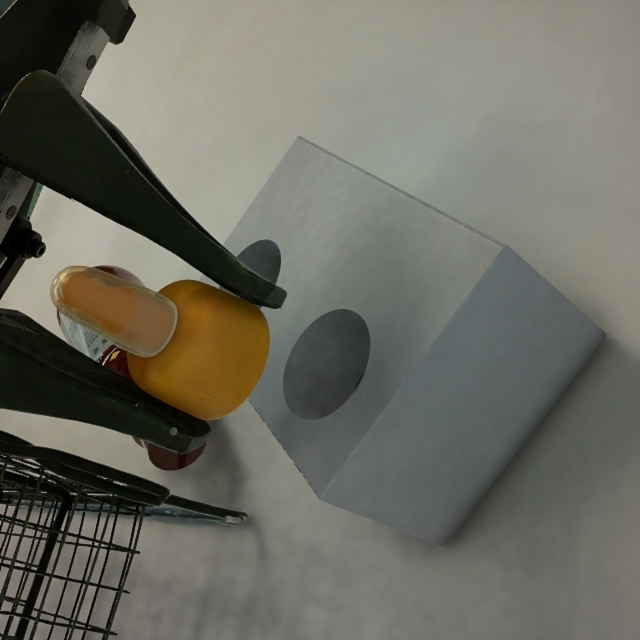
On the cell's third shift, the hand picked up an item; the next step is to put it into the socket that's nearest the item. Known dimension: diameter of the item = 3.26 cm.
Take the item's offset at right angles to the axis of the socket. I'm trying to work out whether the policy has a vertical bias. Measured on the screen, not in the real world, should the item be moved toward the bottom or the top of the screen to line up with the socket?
Top
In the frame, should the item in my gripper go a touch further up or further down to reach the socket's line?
up
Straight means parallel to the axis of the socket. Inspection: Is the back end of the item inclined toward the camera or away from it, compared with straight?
The back end is inclined 5° toward the camera.
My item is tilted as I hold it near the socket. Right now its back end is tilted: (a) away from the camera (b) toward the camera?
b
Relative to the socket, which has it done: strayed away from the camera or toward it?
away
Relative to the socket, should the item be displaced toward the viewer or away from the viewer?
Toward the viewer
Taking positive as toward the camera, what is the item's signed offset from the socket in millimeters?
-3.5 mm
